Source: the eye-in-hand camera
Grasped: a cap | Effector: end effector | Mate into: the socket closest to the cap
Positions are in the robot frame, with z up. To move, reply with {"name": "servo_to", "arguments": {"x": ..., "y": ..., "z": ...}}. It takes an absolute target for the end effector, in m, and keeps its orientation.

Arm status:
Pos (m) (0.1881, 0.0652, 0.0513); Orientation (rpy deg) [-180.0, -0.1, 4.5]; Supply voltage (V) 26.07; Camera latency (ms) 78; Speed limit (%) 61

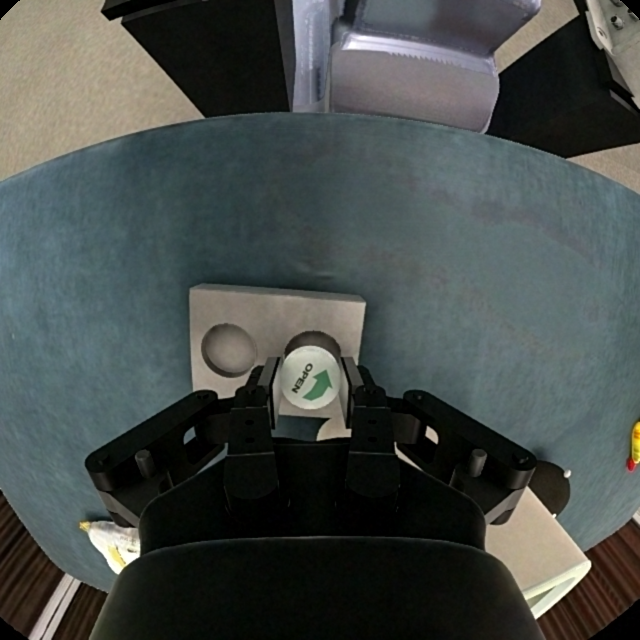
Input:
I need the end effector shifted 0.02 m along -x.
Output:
{"name": "servo_to", "arguments": {"x": 0.1681, "y": 0.0652, "z": 0.0513}}
